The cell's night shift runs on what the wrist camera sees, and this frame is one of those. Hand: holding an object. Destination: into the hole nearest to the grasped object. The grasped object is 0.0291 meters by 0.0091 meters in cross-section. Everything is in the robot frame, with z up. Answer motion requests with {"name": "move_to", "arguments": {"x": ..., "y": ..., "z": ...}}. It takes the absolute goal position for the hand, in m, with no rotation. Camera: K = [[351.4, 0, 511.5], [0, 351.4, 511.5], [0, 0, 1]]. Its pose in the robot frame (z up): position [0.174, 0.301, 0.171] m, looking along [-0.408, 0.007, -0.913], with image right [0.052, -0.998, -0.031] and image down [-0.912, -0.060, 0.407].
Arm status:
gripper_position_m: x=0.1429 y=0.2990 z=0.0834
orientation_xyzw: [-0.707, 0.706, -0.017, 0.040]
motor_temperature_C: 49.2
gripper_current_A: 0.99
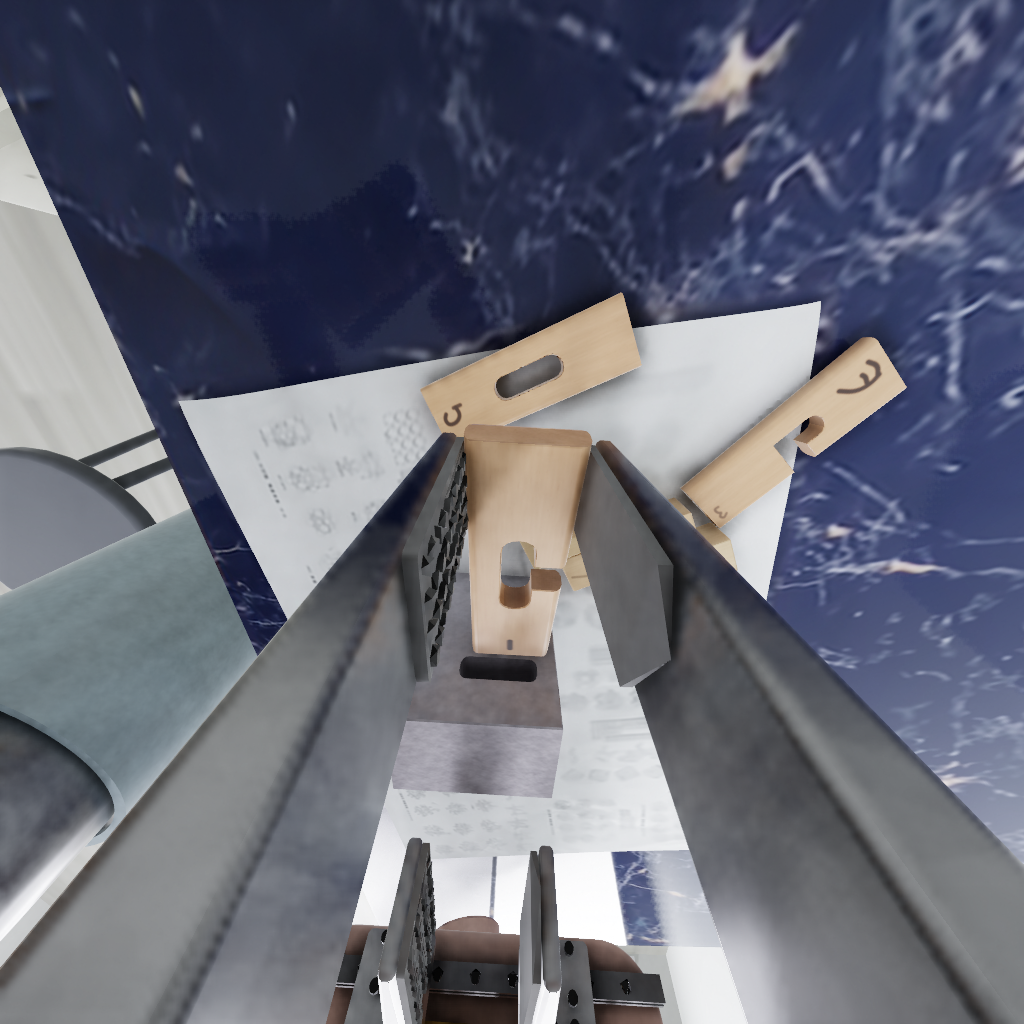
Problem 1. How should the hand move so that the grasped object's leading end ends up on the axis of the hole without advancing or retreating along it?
{"name": "move_to", "arguments": {"x": 0.1429, "y": 0.3030, "z": 0.0853}}
